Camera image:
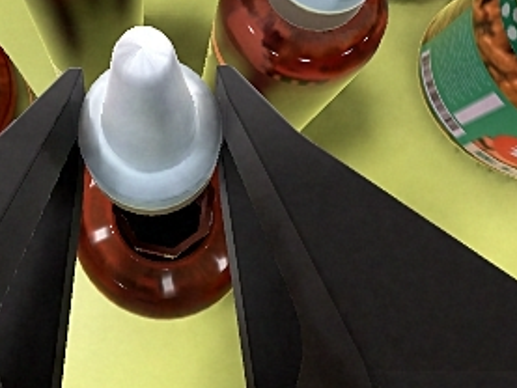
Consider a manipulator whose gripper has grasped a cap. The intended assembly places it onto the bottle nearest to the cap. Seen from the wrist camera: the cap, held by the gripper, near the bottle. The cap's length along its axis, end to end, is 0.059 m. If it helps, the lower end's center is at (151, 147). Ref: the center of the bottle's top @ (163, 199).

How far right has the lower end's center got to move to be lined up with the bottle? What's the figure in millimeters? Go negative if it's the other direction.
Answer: +2.5
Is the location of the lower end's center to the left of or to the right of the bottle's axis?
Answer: Left
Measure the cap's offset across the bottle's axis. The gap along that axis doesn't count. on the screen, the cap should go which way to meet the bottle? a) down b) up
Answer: a
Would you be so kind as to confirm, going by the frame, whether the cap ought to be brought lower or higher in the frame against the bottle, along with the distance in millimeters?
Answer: Lower, 10.2 mm
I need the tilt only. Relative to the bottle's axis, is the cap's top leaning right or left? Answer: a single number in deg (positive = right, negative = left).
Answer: 0
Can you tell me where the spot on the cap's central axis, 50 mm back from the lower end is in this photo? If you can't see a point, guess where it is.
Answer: (146, 72)
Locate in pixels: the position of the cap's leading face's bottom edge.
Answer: (152, 216)
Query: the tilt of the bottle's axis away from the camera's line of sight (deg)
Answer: 6°
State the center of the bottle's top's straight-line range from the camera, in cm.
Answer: 13.0 cm
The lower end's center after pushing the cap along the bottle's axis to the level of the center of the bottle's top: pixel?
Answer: (151, 151)
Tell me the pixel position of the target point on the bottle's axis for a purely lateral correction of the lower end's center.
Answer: (163, 196)
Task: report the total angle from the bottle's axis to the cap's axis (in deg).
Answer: 0°
